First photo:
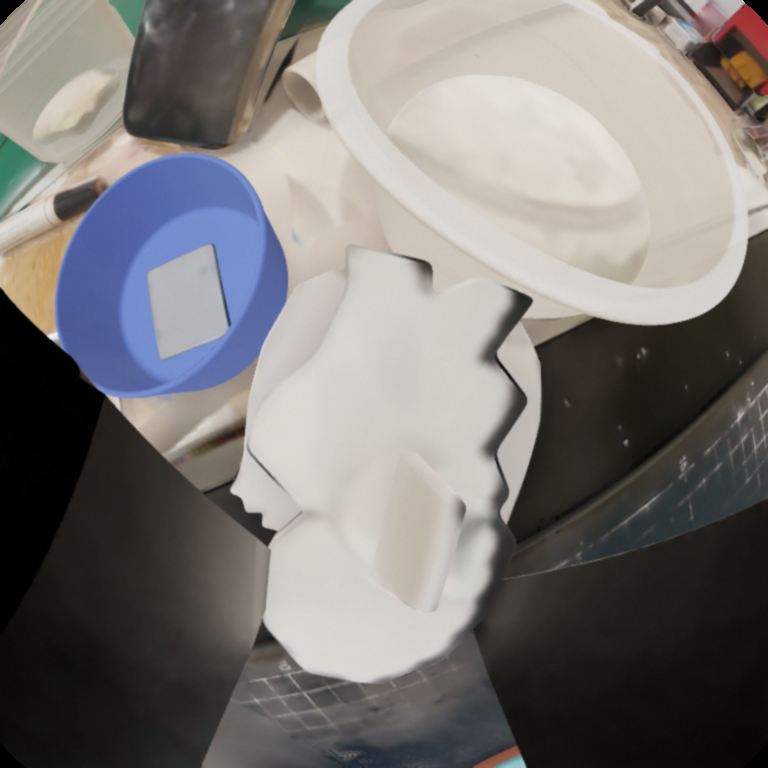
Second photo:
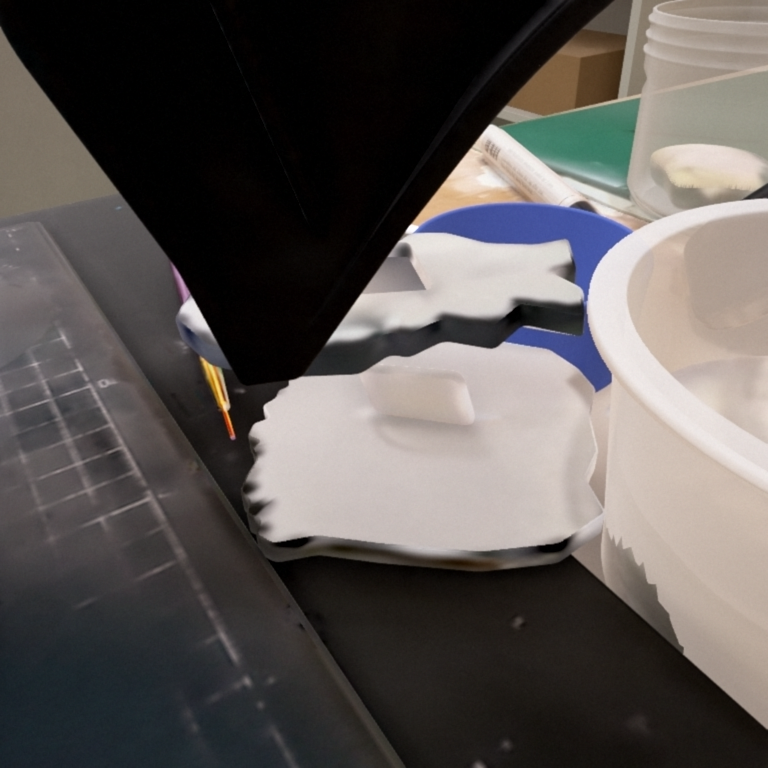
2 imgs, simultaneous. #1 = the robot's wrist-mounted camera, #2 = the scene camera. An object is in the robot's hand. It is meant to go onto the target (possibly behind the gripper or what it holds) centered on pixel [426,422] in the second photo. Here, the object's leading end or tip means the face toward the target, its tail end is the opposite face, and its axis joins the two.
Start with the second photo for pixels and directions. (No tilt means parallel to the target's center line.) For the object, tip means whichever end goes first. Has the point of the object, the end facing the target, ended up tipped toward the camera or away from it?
Away from it
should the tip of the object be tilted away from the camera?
no
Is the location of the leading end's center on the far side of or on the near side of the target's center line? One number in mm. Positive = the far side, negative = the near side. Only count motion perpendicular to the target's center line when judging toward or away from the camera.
+1
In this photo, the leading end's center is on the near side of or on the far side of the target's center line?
far side
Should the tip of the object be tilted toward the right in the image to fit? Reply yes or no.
no
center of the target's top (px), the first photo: [393, 432]
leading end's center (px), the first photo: [387, 503]
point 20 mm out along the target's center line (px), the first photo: [398, 442]
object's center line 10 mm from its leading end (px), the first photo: [390, 528]
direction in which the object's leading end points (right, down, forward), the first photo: [-0.04, -0.06, 1.00]
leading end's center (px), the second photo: [381, 307]
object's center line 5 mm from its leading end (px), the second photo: [378, 286]
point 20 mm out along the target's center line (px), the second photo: [426, 350]
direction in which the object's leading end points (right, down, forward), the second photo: [0.12, 0.79, 0.60]
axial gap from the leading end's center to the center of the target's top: 30 mm
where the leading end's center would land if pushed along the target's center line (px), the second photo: [385, 420]
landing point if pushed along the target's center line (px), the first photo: [383, 468]
